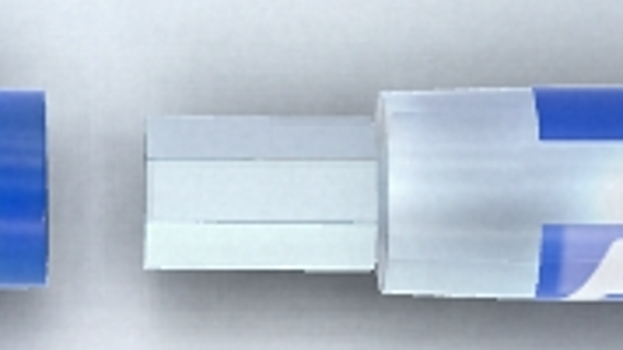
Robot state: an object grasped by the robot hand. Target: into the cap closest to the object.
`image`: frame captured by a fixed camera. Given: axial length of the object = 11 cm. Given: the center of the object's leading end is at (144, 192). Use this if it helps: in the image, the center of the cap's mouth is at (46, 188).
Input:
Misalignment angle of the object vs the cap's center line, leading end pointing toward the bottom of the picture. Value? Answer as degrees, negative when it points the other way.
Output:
0
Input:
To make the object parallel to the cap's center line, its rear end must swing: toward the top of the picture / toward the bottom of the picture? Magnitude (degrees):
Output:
0 degrees
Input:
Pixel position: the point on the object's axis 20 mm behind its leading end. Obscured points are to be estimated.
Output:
(395, 193)
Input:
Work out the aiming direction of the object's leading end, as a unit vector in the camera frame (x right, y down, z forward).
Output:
[-1.00, 0.00, 0.04]
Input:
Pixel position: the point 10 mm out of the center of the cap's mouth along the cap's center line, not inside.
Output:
(171, 187)
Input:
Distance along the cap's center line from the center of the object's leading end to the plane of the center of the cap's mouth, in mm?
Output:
7.9 mm
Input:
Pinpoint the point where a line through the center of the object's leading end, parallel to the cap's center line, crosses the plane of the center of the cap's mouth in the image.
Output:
(46, 193)
